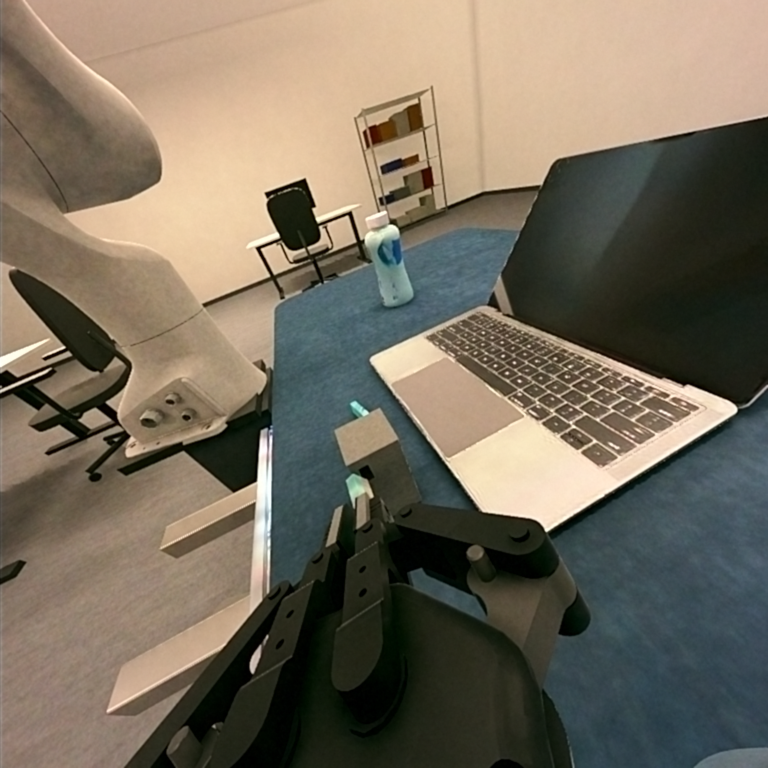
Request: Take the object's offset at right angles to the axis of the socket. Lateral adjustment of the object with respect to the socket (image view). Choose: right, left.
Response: Right
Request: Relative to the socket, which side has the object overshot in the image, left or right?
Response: Left
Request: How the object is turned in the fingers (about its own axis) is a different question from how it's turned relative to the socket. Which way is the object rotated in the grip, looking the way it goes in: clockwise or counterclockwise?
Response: counterclockwise
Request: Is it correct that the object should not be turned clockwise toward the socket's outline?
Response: No
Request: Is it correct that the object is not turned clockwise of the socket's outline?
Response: Yes
